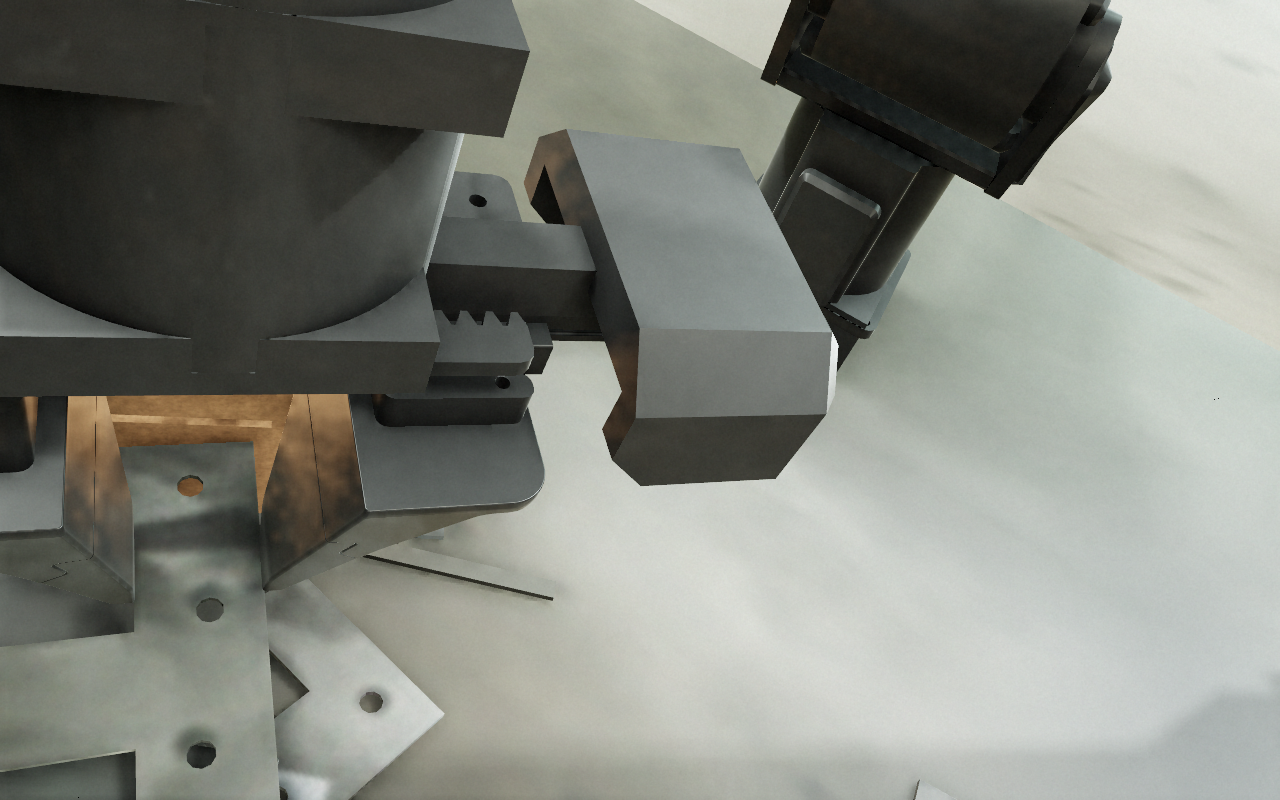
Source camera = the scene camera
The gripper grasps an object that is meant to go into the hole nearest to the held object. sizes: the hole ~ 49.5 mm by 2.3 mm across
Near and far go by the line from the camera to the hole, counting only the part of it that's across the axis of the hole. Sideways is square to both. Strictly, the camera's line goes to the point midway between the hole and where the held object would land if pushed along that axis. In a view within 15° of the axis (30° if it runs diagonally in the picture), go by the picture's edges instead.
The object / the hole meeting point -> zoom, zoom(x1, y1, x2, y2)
zoom(0, 200, 600, 800)
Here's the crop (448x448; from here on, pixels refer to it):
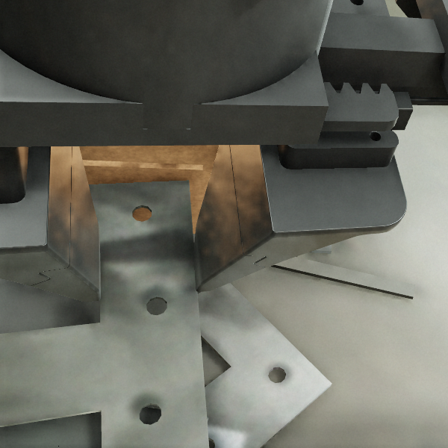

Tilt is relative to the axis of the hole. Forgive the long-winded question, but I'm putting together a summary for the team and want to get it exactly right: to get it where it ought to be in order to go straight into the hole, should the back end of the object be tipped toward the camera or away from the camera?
Toward

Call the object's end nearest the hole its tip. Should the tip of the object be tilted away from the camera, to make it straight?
Yes

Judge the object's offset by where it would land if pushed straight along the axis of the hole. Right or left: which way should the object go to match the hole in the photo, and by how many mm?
Right, 3.0 mm

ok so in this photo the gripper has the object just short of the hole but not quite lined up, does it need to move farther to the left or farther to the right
farther to the right

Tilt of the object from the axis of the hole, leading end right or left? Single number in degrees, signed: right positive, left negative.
-6.2

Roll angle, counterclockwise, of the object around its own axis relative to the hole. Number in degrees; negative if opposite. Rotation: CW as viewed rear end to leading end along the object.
0.6

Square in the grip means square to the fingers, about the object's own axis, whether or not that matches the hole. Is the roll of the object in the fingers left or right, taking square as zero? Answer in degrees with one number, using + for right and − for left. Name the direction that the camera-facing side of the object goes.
-1.5

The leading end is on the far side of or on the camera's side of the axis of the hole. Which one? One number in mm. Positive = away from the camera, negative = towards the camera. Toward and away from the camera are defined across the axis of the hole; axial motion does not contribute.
2.3

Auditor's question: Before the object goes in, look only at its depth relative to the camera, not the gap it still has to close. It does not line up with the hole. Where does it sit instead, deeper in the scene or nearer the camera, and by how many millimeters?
Deeper in the scene, 2.3 mm
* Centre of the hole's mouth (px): [110, 163]
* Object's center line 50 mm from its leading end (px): [97, 362]
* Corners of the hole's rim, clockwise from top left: [8, 156], [203, 164], [202, 170], [9, 162]
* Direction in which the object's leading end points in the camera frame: [-0.24, -0.85, 0.46]
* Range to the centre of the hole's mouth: 23.8 cm
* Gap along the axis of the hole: 6.4 mm
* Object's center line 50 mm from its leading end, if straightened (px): [73, 349]
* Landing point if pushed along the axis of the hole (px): [97, 167]
